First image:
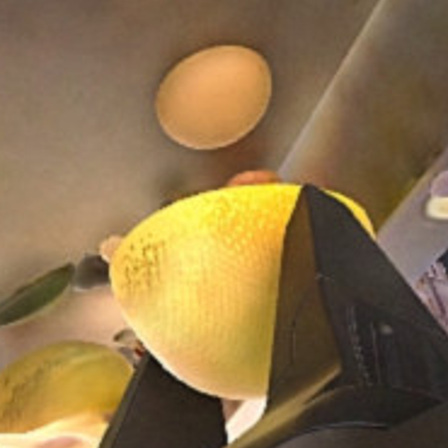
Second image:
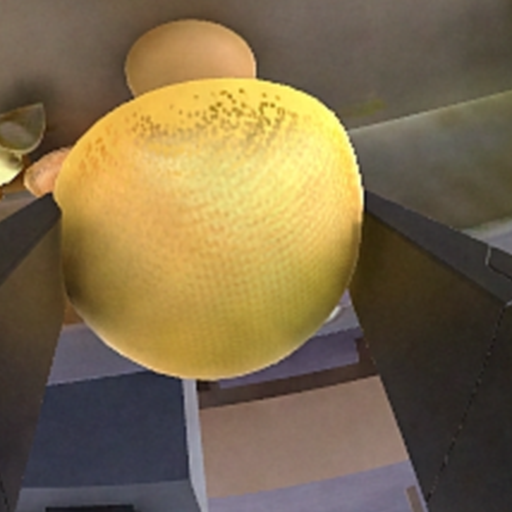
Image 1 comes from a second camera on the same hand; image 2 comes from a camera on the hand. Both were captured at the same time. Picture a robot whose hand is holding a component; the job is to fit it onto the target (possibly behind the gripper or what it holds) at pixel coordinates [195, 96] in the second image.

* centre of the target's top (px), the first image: [221, 127]
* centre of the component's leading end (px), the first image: [248, 259]
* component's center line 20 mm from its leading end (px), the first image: [270, 341]
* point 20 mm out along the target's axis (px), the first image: [238, 186]
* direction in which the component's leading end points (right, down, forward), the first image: [-0.24, -0.84, 0.49]
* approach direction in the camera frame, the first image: [-0.22, -0.81, 0.54]
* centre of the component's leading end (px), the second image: [213, 213]
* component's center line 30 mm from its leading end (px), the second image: [224, 357]
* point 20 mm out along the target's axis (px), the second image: [203, 149]
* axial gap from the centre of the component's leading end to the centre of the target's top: 41.6 mm
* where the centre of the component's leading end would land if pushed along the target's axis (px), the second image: [193, 88]
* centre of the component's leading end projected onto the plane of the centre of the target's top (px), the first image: [213, 125]
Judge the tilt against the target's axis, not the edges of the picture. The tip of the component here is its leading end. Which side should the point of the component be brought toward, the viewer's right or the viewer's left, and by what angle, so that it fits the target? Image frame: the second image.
The viewer's left, 3°
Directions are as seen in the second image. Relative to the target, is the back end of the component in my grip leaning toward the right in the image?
No
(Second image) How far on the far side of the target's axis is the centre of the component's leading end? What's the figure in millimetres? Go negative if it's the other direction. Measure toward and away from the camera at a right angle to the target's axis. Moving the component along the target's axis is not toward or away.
-2.4
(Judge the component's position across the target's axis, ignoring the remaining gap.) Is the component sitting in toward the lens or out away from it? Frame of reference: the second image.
in
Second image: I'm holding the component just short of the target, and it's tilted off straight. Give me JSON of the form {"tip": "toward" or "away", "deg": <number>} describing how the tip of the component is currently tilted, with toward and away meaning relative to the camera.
{"tip": "toward", "deg": 3}
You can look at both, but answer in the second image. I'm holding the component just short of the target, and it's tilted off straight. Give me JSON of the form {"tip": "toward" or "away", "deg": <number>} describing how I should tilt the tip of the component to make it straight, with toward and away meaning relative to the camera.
{"tip": "away", "deg": 3}
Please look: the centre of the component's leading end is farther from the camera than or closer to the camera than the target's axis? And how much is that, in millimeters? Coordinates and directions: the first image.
closer, 1.3 mm
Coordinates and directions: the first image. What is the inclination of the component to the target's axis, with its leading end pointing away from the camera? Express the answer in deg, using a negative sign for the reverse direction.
-4
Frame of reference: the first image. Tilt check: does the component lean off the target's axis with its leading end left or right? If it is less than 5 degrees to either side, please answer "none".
none
